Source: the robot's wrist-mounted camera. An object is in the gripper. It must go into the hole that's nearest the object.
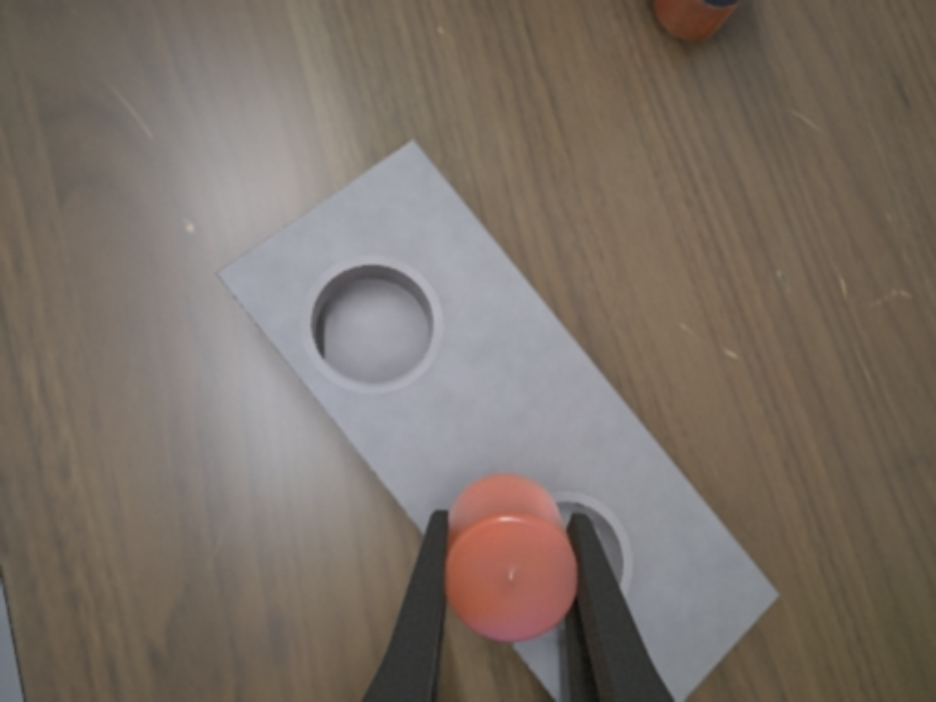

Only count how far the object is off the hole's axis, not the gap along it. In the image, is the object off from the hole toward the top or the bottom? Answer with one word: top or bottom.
top
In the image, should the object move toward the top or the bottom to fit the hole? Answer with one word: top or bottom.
bottom
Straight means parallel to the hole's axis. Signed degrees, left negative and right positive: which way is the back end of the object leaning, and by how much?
-10°
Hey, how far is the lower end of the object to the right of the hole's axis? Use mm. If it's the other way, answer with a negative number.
-17.0
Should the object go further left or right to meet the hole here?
right
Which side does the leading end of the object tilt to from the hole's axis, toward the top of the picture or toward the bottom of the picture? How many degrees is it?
Up, 14 degrees
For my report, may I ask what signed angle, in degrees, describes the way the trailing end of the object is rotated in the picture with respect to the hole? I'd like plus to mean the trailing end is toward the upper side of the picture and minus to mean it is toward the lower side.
-14°
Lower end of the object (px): (504, 528)
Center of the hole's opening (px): (566, 564)
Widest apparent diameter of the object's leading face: 114 px
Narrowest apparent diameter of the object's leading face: 110 px
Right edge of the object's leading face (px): (561, 531)
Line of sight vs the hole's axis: 22 degrees
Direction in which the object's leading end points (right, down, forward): [0.01, -0.09, 1.00]
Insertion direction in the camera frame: [-0.17, 0.15, 0.97]
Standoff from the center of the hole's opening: 5.4 mm
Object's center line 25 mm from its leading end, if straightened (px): (534, 547)
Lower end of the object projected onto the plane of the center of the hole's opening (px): (499, 525)
